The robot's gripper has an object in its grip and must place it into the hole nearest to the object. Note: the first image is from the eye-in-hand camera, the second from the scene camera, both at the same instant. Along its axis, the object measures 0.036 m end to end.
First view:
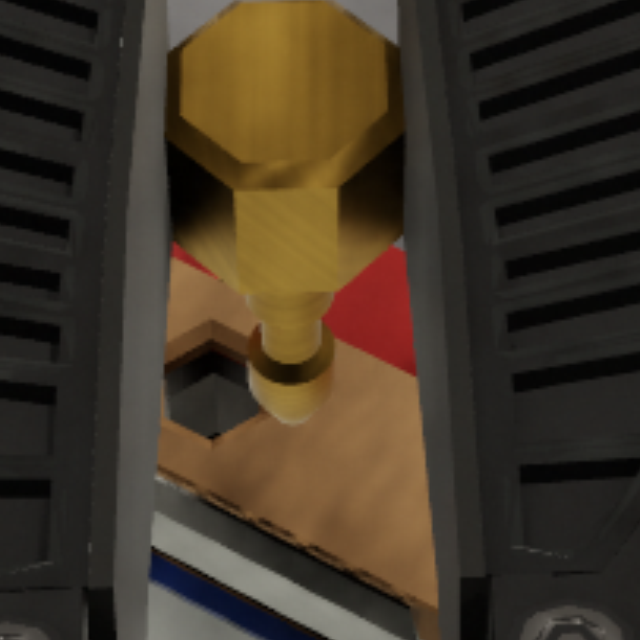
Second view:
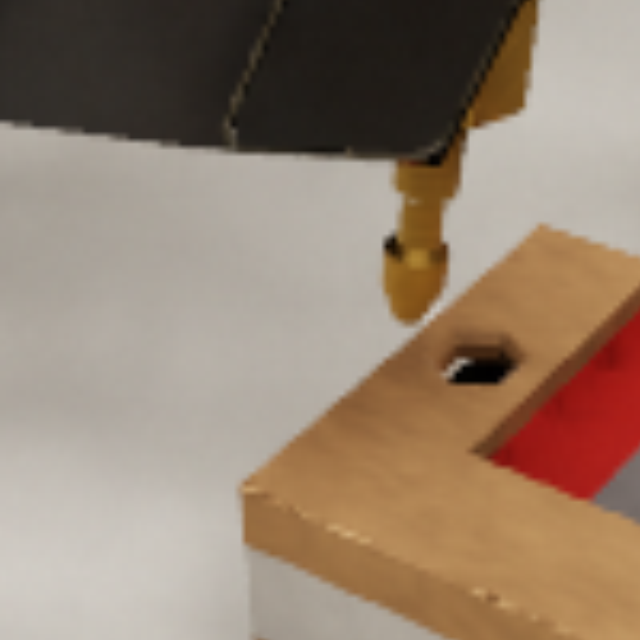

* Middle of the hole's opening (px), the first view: (211, 383)
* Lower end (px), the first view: (293, 410)
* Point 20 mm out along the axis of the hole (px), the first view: (201, 259)
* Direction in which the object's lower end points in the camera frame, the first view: [-0.01, 0.71, 0.70]
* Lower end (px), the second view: (407, 319)
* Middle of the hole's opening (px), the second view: (476, 357)
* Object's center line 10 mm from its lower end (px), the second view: (420, 226)
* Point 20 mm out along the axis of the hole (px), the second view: (471, 174)
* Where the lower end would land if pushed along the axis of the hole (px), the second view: (410, 392)
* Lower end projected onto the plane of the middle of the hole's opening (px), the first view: (294, 458)

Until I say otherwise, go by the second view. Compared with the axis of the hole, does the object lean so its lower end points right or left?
Left

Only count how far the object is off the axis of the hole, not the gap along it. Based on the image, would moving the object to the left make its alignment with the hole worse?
Yes

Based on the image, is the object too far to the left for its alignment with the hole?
Yes

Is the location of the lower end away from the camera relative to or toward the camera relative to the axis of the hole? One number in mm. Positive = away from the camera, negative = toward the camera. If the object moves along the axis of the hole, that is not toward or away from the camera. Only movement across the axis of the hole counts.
-5.5

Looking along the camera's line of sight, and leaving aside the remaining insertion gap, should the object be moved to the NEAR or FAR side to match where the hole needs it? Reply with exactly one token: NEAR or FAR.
FAR
